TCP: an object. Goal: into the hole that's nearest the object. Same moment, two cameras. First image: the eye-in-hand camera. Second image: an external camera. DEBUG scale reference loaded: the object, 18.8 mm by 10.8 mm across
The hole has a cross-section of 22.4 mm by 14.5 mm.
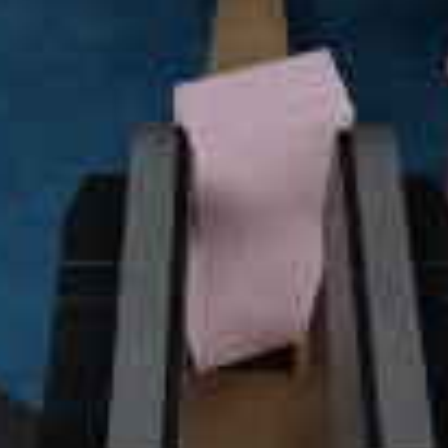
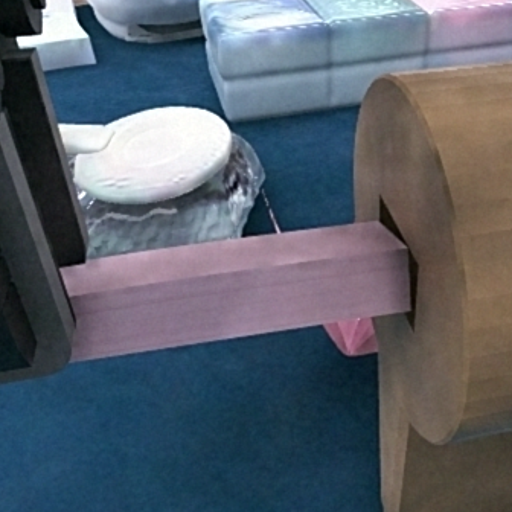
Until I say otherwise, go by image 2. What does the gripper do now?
Twist the object 18.8° clockwise, as seen from its rear end. Then guide it straight in.

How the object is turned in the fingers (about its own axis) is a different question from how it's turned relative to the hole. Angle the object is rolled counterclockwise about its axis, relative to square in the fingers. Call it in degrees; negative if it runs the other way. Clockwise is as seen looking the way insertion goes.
+16.8

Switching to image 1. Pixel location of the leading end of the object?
(242, 325)

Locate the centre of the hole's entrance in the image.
(241, 327)

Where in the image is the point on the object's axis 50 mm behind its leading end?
(256, 200)

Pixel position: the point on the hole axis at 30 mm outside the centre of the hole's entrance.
(247, 258)

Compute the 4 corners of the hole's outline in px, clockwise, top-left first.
(178, 285), (306, 288), (307, 372), (173, 369)

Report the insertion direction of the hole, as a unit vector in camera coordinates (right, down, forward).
[-0.06, 0.60, 0.80]

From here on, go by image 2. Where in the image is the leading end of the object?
(393, 262)

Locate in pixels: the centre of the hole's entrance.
(396, 261)

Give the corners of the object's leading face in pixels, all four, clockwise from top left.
(377, 220), (407, 247), (410, 310), (381, 275)

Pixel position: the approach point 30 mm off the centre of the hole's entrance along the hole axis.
(224, 287)

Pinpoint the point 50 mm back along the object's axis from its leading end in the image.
(96, 304)

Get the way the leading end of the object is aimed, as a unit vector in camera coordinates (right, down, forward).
[0.98, -0.13, 0.17]

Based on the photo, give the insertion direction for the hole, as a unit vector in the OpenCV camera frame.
[0.97, -0.15, 0.17]

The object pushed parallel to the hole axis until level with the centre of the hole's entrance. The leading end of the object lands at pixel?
(396, 262)

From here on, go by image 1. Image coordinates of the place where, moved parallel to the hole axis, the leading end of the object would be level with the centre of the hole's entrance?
(242, 326)

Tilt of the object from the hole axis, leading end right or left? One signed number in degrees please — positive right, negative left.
-0.5

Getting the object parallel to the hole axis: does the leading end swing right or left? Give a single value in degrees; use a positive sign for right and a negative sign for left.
+0.5

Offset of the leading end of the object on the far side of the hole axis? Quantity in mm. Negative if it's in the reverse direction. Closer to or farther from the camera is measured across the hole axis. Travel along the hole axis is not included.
+0.3
